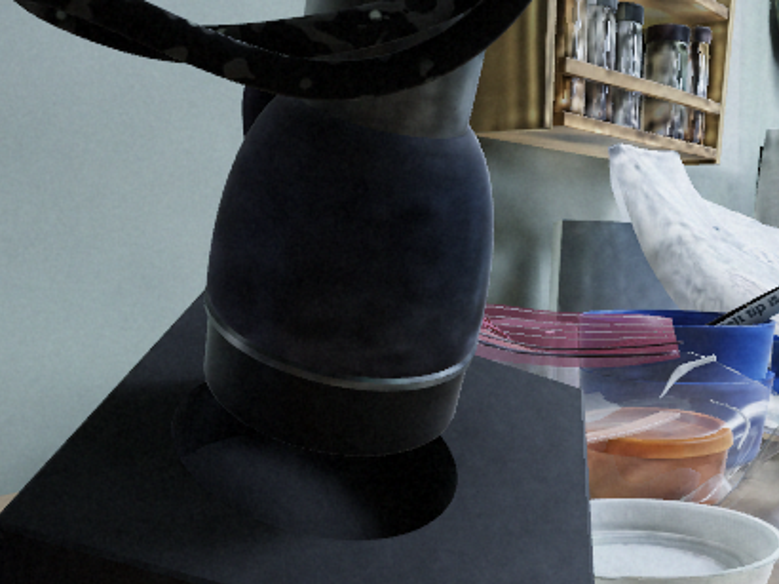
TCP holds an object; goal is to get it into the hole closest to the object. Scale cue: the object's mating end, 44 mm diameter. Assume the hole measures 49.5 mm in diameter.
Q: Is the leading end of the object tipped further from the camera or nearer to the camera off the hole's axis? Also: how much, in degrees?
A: Further, 0.3°
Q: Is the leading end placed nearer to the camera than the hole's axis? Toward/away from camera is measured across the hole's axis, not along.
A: No
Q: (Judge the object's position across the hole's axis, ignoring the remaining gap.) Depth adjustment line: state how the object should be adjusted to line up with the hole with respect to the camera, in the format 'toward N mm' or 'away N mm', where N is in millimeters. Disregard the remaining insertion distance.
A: toward 3.1 mm
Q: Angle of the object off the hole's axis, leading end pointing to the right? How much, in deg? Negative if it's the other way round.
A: 3.7
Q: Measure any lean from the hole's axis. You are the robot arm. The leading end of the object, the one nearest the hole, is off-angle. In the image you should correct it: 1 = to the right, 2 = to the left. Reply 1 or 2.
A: 2
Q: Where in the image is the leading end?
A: (333, 385)
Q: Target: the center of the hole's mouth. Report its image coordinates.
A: (320, 444)
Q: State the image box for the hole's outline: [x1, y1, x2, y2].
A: [171, 367, 457, 539]
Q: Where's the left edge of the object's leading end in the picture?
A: (205, 359)
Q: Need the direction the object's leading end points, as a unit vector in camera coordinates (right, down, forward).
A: [-0.24, 0.81, 0.54]
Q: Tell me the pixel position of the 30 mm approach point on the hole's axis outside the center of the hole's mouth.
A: (359, 289)
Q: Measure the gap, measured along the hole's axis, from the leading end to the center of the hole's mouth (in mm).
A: 10.3 mm
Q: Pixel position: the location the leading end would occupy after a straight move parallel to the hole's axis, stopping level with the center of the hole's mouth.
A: (321, 434)
